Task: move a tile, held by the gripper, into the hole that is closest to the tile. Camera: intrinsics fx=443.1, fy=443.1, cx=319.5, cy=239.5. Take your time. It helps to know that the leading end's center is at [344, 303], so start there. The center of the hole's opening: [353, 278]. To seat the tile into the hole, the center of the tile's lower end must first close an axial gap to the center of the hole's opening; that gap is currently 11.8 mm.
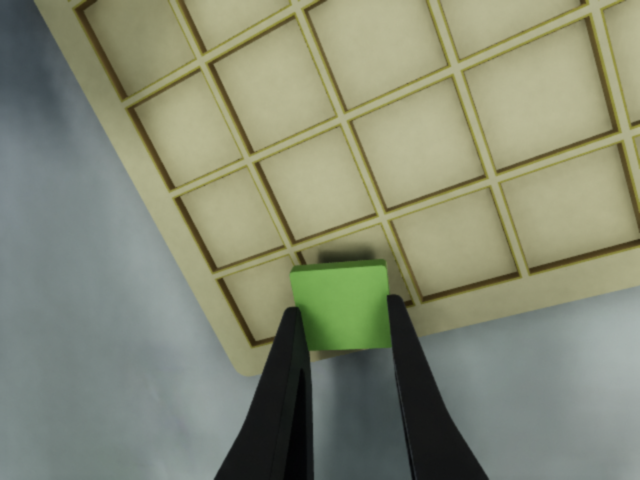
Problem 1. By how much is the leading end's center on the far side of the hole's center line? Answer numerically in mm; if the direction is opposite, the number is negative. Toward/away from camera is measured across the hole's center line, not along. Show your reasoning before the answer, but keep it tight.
Leading end at [344, 303], hole at [353, 278]
Gap along the axis ≈ 11.8 mm
Pushed straight in, it lands at [352, 283]
Its miss has a component of 5.4 px farther from the camera
Scale that way ≈ 3.02 px/mm
Offset = 5.4 / 3.02 = 1.8 mm
So: +1.8
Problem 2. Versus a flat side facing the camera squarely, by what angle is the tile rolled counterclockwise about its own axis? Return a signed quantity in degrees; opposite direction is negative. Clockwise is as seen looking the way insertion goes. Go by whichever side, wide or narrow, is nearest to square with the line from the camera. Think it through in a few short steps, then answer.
Across its leading end, its midline runs from [299, 305] to [391, 300]
Square to the camera, that would run from [298, 294] to [390, 311]
So it's rolled about 16° counterclockwise
So: +16
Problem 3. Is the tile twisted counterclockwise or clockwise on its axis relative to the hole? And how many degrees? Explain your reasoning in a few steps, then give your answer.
Across its leading end, its midline runs from [299, 305] to [391, 300]
Matched to the hole, that would run from [303, 316] to [388, 289]
So it's rolled about 16° clockwise
So: clockwise, 16 degrees
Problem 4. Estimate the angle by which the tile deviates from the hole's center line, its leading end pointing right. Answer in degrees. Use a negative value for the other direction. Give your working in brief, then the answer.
Leading end at [344, 303]
10 mm back along its center line: [340, 324]
If it were straight, that would be at [336, 322]
The difference has a component of 4.6 px right
At about 4.05 px/mm, that's 4.6 / 4.05 = 1.1 mm
Its tail end leans asin(1.1 / 10) = 6° that way, so its leading end points left
So: -6
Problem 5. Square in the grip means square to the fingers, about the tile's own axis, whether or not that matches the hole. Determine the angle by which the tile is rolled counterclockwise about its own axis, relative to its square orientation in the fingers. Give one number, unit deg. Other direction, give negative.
0
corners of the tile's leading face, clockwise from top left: [291, 265], [386, 257], [395, 339], [306, 343]
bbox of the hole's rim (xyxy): [296, 224, 413, 326]
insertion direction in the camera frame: [0.24, -0.35, 0.90]
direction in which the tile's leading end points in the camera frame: [0.14, -0.40, 0.90]
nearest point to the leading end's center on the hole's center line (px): [346, 297]
